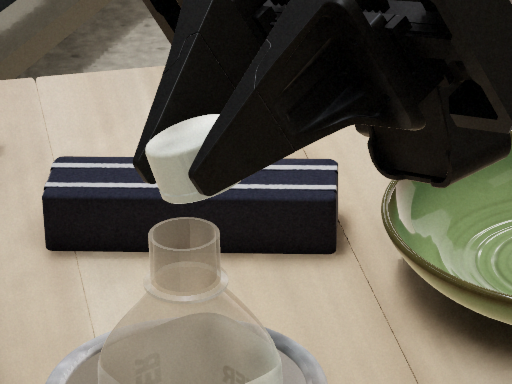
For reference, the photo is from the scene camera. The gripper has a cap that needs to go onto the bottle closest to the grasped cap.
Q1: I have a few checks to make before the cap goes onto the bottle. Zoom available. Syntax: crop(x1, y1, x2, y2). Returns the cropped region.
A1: crop(130, 100, 320, 290)
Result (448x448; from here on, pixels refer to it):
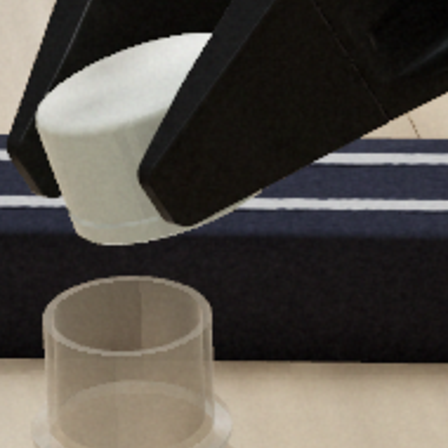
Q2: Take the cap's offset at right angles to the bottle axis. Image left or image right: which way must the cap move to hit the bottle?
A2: Image left
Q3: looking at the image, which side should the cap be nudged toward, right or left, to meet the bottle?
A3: left
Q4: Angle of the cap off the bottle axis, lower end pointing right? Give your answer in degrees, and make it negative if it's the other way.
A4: 17
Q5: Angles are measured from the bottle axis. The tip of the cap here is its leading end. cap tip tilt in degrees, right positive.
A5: 17
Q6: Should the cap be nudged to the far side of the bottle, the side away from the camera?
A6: No
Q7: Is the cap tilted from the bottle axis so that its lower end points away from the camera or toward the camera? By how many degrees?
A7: toward, 6 degrees
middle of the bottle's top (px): [127, 315]
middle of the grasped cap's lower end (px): [179, 193]
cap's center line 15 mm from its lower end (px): [146, 103]
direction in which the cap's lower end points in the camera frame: [0.32, 0.88, 0.35]
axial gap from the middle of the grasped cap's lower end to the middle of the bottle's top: 16 mm
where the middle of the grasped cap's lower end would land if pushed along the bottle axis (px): [182, 290]
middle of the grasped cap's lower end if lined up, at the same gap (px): [123, 218]
